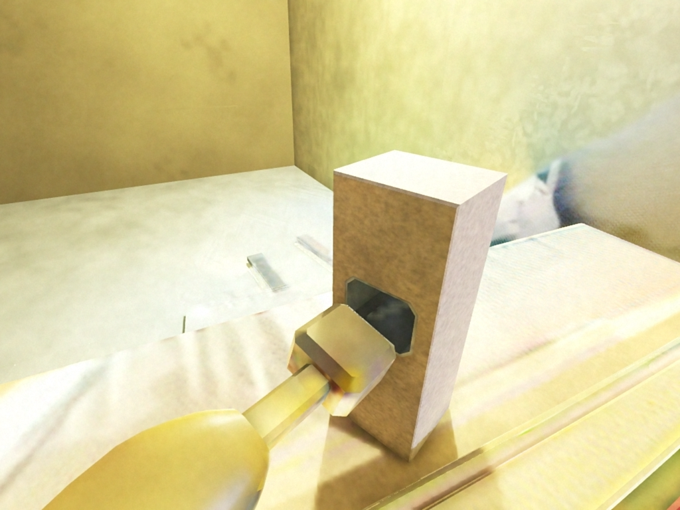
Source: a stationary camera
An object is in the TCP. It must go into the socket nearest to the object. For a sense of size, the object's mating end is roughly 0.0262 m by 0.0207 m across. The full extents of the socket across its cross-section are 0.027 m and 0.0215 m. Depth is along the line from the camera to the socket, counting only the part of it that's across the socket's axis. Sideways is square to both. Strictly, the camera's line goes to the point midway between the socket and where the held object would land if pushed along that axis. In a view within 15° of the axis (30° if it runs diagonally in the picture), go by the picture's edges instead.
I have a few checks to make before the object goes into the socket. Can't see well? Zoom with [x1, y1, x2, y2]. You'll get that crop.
[180, 120, 570, 510]
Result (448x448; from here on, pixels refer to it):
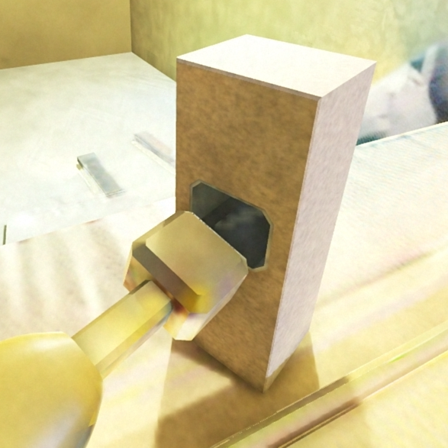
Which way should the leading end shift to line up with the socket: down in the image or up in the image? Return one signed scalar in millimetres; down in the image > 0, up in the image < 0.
-2.1
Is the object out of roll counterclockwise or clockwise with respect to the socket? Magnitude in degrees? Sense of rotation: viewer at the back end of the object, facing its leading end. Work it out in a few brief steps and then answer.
Across its leading end, its midline runs from (182, 223) to (241, 276)
Matched to the socket, that would run from (180, 232) to (244, 268)
So it's rolled about 18° clockwise
Final answer: Clockwise, 18°
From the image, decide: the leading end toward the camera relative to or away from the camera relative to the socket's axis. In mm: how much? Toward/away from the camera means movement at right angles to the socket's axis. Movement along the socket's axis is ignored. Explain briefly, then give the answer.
Leading end at (210, 249), socket at (227, 225)
Gap along the axis ≈ 6.9 mm
Pushed straight in, it lands at (224, 237)
Its miss has a component of 9.4 px away from the camera
Scale that way ≈ 2.19 px/mm
Offset = 9.4 / 2.19 = 4.3 mm
Final answer: Away, 4.3 mm
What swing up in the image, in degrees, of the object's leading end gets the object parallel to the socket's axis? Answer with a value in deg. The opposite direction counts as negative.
-1
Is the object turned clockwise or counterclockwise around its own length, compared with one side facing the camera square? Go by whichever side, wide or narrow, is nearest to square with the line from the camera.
Counterclockwise
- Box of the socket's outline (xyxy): [190, 178, 271, 274]
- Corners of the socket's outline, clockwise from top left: (192, 178), (271, 215), (262, 274), (190, 233)
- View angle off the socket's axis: 49°
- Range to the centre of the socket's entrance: 12.5 cm
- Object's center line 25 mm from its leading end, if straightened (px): (150, 301)
